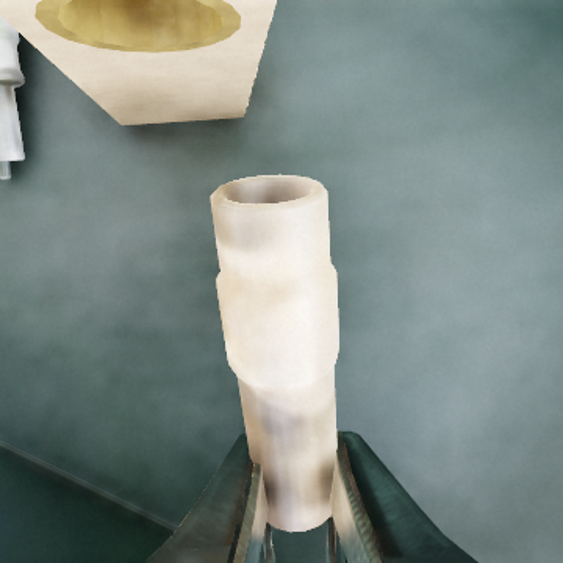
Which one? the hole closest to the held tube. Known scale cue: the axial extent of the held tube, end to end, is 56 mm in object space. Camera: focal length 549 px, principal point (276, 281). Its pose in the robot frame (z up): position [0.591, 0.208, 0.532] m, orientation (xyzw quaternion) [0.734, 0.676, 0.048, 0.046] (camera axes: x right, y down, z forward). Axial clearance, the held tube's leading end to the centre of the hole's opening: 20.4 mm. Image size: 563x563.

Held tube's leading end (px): (267, 185)
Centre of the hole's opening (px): (144, 23)
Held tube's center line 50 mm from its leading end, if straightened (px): (298, 554)
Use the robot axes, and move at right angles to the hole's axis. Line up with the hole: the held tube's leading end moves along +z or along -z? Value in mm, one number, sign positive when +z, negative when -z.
0
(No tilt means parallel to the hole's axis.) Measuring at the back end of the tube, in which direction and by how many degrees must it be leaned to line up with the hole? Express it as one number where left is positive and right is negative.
+2°
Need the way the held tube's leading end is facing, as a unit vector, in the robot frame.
[-0.94, 0.00, 0.33]
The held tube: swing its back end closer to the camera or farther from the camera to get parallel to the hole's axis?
Closer
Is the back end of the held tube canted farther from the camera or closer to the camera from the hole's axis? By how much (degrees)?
Farther, 19°
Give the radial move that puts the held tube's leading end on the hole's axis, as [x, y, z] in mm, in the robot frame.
[0.0, -13.2, -0.3]
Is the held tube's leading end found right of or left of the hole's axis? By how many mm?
Right, 13 mm
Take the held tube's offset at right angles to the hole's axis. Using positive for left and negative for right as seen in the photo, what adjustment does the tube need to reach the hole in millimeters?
+13 mm
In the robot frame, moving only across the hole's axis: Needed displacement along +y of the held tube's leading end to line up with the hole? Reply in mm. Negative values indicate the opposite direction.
-13
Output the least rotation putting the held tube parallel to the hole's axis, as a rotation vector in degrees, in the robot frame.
[0, -19, 0]
